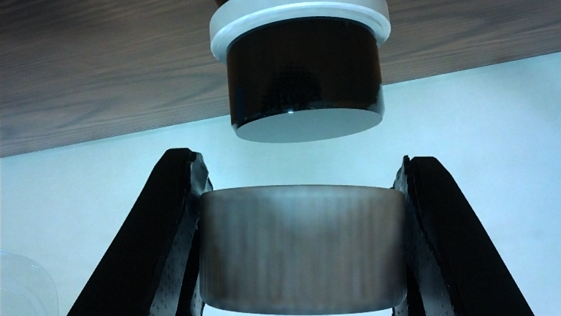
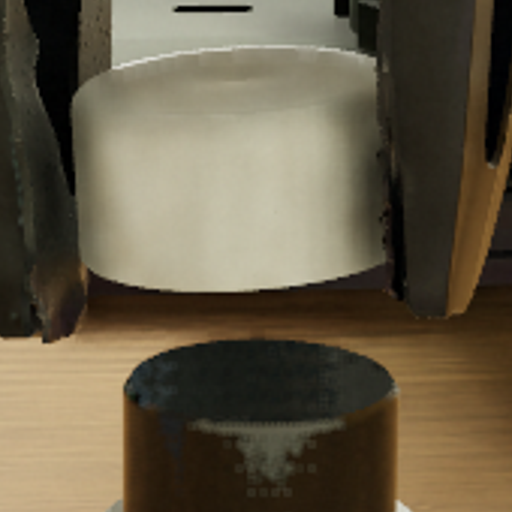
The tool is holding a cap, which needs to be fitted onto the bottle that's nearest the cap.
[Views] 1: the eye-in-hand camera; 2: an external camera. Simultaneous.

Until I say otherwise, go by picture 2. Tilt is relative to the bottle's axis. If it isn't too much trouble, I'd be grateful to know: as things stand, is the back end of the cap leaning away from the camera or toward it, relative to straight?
Away
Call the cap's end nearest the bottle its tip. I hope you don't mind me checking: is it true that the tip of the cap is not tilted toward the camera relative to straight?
No
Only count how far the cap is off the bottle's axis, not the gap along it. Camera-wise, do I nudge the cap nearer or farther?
nearer
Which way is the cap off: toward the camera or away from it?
Away from the camera, 4.7 mm.
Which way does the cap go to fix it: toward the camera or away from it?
Toward the camera, 4.7 mm.
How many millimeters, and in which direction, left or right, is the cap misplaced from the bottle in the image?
1.4 mm, left
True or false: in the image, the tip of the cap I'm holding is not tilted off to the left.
True
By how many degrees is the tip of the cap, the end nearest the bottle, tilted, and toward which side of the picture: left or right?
4.5° to the right
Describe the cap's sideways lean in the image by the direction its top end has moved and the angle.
Left, 4.5°
